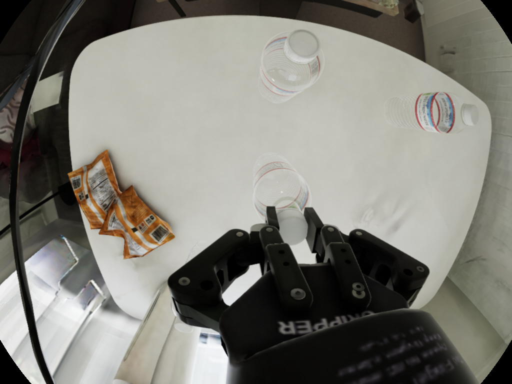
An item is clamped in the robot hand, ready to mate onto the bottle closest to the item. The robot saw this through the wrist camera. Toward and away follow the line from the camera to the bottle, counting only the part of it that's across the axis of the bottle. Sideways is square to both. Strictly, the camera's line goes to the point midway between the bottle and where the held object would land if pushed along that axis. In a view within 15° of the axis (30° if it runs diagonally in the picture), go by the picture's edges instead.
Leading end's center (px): x=288, y=223
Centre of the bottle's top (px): x=286, y=212
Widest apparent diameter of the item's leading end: 34 px
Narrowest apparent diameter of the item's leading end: 29 px
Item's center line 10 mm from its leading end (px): x=290, y=229
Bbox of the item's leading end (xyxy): [271, 207, 305, 237]
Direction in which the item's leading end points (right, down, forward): [-0.01, -0.33, 0.95]
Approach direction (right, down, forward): [-0.02, -0.32, 0.95]
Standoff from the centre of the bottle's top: 22 mm
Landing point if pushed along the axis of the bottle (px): x=284, y=212
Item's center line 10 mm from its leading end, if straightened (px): x=290, y=228
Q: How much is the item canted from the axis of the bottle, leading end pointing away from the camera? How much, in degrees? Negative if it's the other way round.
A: 0
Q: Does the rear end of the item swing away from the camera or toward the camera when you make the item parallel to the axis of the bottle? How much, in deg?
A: 0°
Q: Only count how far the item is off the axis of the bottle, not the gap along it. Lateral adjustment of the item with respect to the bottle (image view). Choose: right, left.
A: Right
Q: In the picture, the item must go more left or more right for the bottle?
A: More right
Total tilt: 1°
